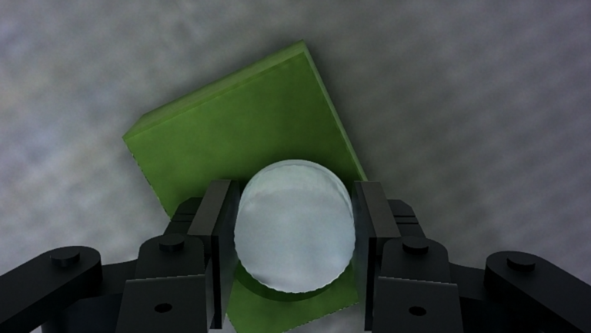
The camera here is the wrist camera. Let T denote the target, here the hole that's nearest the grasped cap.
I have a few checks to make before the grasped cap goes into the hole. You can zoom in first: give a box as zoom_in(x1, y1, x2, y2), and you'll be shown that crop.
zoom_in(120, 13, 440, 333)
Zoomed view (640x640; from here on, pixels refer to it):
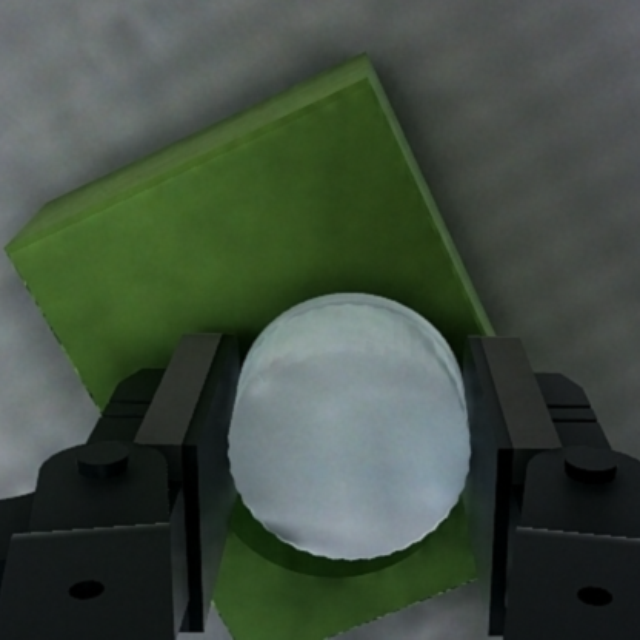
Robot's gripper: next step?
Move the grasped cap 2 mm left and 11 mm farther from the camera. Then guide it straight in.
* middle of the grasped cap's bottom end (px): x=350, y=401
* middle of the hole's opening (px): x=334, y=464
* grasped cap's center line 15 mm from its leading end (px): x=347, y=452
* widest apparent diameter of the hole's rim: 257 px
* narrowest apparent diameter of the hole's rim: 234 px
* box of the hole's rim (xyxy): [206, 342, 463, 576]
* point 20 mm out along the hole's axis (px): x=332, y=539
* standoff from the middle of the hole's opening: 2 mm
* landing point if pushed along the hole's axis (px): x=350, y=394
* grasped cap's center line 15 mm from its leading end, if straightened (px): x=350, y=451
